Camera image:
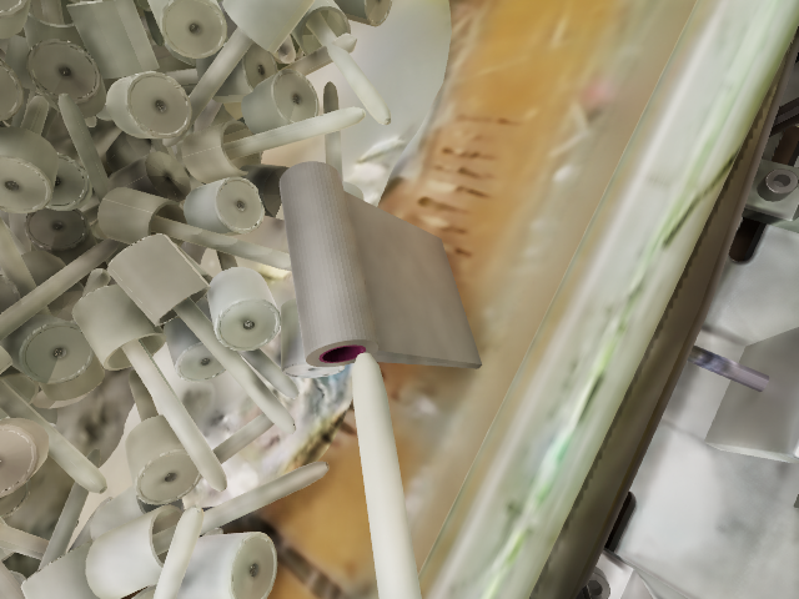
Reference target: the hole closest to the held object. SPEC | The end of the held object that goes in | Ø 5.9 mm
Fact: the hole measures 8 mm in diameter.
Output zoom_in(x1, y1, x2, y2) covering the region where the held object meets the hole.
zoom_in(190, 250, 510, 570)
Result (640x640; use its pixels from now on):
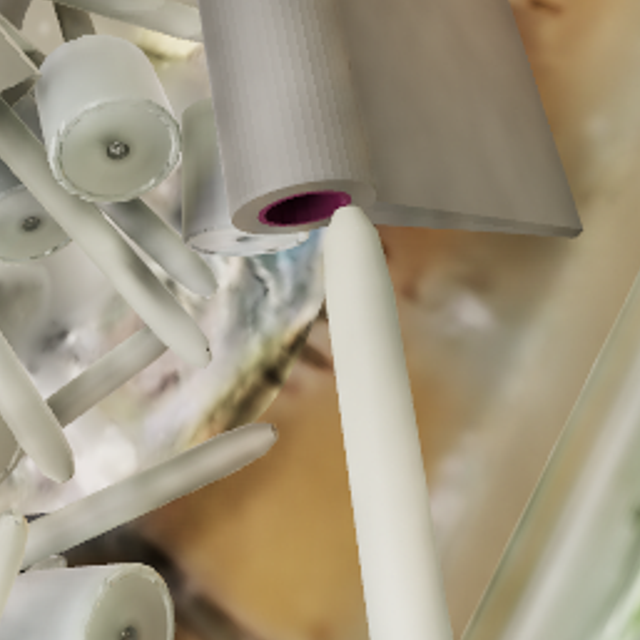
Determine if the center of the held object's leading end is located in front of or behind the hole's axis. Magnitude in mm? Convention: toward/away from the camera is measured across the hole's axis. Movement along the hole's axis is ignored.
In front, 5.9 mm
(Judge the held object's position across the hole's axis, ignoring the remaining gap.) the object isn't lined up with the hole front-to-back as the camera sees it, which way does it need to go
back, away from the camera
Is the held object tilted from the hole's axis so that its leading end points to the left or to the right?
Right
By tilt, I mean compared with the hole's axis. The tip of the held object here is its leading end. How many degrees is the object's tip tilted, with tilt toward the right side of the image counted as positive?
3°
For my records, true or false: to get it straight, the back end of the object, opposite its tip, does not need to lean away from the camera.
False
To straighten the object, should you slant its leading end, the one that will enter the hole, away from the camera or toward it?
toward
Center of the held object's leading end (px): (346, 207)
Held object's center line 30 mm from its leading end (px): (402, 578)
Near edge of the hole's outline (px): (301, 195)
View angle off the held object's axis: 68°
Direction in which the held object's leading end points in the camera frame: [-0.18, -0.86, 0.47]
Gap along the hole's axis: 2.7 mm
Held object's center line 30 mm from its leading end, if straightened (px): (422, 572)
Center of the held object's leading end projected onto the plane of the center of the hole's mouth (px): (341, 179)
